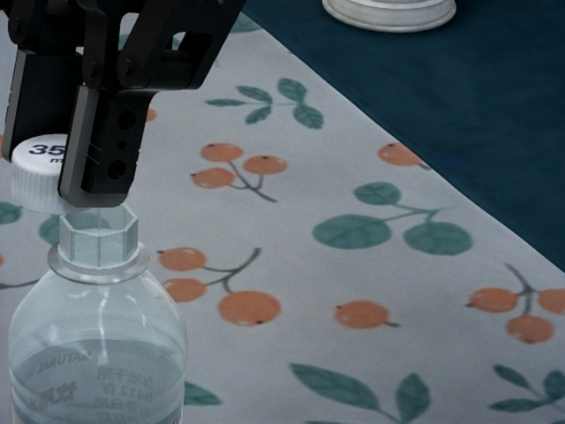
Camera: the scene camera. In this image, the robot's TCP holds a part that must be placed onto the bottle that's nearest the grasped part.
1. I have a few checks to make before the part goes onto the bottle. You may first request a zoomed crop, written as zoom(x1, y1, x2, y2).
zoom(0, 110, 250, 360)
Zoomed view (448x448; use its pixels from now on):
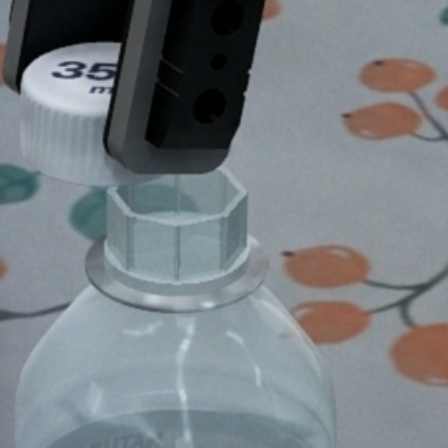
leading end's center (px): [105, 149]
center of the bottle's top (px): [177, 191]
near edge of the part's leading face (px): [105, 187]
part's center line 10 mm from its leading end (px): [105, 98]
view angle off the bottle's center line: 61°
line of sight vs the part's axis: 63°
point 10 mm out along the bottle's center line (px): [177, 141]
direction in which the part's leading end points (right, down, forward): [-0.04, 0.89, 0.45]
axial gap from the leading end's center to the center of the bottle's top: 3 mm
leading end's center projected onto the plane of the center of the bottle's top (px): [105, 164]
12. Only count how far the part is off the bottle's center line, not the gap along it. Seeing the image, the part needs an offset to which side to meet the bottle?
The right
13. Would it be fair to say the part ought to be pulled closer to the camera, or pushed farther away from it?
pulled
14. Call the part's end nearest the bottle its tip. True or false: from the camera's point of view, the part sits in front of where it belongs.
False
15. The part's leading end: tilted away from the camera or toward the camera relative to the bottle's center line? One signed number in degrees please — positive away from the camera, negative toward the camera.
-2
